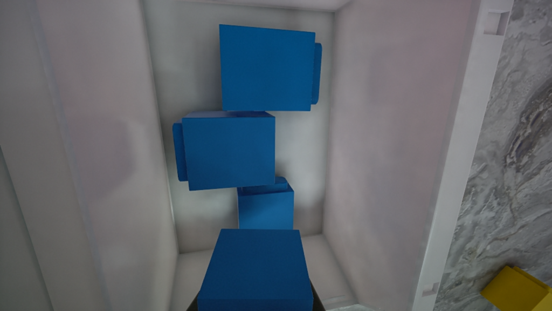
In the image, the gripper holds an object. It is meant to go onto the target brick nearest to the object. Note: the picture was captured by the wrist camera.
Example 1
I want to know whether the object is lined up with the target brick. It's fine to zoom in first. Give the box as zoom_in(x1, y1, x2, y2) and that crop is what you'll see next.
zoom_in(180, 131, 360, 311)
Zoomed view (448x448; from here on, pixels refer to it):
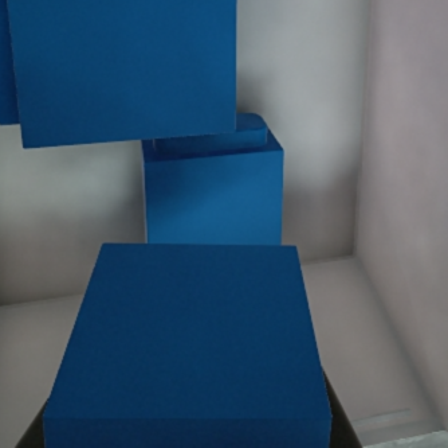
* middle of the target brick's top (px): [216, 231]
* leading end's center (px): [198, 339]
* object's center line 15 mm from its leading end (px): [194, 416]
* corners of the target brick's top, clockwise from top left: [142, 161], [285, 148], [281, 293], [149, 312]
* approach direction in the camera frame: [-0.21, -0.27, 0.94]
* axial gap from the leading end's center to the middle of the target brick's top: 33 mm
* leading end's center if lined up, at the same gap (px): [248, 334]
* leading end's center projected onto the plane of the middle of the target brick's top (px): [177, 233]
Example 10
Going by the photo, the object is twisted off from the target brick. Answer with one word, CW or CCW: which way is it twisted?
CW
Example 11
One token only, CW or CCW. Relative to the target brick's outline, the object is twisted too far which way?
CW
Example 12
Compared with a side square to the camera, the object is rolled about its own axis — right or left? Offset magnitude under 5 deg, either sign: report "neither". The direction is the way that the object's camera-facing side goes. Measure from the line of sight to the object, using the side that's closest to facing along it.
neither
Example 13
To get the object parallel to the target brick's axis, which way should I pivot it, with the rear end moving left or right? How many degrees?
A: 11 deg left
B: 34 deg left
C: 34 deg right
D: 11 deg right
D
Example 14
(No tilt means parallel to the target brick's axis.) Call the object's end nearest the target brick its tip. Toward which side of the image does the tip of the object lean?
Right
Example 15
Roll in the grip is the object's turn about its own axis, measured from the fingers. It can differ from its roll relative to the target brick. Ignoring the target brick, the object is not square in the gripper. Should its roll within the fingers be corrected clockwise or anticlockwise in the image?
Anticlockwise
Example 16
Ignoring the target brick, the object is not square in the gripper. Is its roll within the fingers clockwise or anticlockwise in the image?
Clockwise
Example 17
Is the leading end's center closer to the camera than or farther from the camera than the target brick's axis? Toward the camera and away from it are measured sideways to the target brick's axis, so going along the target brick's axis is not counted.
closer
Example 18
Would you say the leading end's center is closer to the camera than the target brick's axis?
yes
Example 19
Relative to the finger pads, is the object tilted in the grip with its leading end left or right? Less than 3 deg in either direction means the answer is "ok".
ok
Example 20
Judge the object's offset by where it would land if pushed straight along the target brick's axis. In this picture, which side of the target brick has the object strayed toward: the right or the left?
It has strayed toward the left.
